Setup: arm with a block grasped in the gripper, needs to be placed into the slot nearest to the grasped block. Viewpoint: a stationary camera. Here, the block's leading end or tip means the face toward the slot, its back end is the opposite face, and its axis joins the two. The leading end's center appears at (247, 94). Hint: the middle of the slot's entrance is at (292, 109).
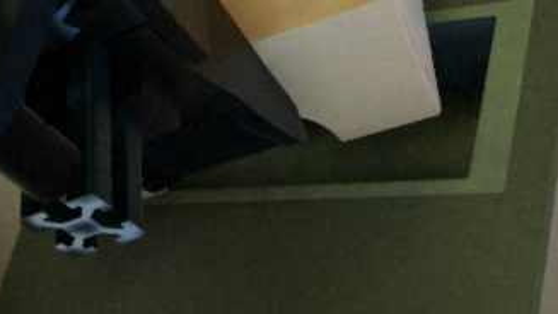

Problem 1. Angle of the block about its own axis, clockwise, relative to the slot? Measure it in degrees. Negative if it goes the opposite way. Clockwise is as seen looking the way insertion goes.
-16
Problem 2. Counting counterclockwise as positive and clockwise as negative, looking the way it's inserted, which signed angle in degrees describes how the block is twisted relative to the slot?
16°
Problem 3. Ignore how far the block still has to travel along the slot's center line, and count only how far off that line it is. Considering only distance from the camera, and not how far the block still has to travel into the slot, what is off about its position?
It is too far from the camera
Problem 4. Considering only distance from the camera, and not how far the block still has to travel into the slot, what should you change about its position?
Move it closer to the camera
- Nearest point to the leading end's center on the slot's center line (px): (285, 97)
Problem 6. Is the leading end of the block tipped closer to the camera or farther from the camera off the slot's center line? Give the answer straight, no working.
Farther
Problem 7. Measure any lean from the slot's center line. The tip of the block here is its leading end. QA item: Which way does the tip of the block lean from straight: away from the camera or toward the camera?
The tip leans 7° away from the camera.
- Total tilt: 7°
